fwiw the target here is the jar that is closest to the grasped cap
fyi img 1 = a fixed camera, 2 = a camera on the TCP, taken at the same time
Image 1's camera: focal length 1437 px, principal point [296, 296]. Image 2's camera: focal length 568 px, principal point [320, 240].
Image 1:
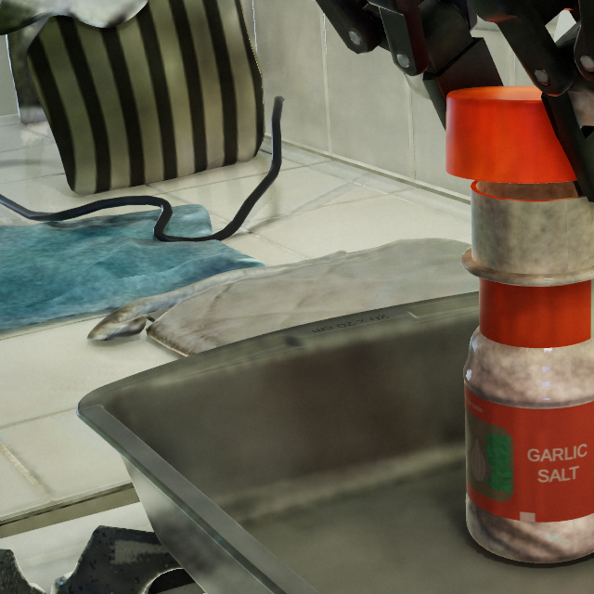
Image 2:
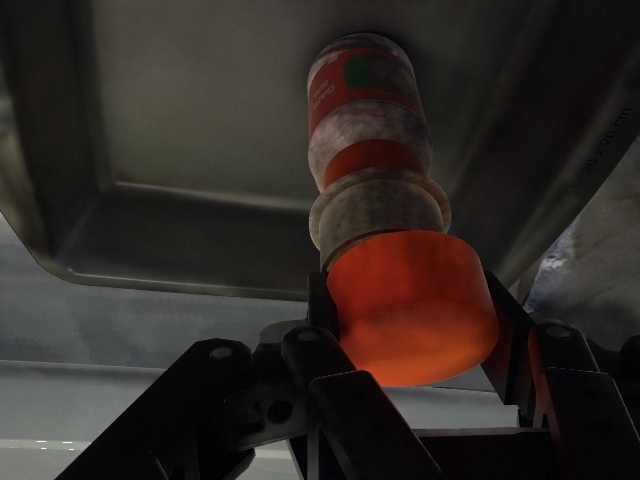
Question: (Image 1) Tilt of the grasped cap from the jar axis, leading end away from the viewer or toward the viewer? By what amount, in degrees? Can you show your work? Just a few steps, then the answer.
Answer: If it were straight, the grasped cap would be seen about 76° from end-on
It's seen about 81° from end-on
Its tail end leans 81 - 76 = 5° away from the viewer, so its leading end points toward the viewer
=> Toward, 5°
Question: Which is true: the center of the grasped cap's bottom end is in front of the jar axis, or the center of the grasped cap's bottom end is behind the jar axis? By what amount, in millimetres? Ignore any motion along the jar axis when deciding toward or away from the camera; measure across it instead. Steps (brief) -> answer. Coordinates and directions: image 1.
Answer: Image 1: leading end at [522, 171], jar at [538, 183]
Image 2: leading end at [402, 279], jar at [387, 276]
Let g be the gap along the axis, d the offset away from image 1's camera, and s the offset to the right in image 1
s ≈ -4.5 mm
In image 1 it looks 3.5 mm out along the axis: 0.97 g + 0.24 d = 3.5
In image 2 it looks 4.2 mm across the axis (right is positive): 0.55 d - 0.84 s = 4.2
Solving: g = 3.4 mm, d = 0.8 mm
=> Behind, 0.8 mm
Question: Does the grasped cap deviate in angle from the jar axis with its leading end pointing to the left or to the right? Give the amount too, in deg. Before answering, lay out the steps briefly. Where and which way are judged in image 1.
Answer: Leading end at [522, 171]
20 mm back along its center line: [523, 101]
If it were straight, that would be at [520, 102]
The difference has a component of 3.3 px to the right
At about 3.59 px/mm, that's 3.3 / 3.59 = 0.9 mm
Its tail end leans asin(0.9 / 20) = 3° that way, so its leading end points to the left
=> Left, 3°
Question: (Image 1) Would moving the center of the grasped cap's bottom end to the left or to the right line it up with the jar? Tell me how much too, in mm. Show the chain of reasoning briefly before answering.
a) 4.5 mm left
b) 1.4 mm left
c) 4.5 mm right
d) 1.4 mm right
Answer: Leading end at [522, 171], jar at [538, 183]
Gap along the axis ≈ 3.4 mm
Pushed straight on, it lands at [522, 183]
Its miss has a component of 16.0 px to the left
Scale that way ≈ 3.54 px/mm
Offset = 16.0 / 3.54 = 4.5 mm
=> c
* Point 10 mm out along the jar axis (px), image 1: [537, 149]
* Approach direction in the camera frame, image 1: [0.07, 0.95, 0.31]
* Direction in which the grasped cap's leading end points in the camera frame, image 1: [0.01, 0.97, 0.23]
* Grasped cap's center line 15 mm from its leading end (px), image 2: [411, 325]
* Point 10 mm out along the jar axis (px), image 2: [391, 303]
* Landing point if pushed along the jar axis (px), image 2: [401, 270]
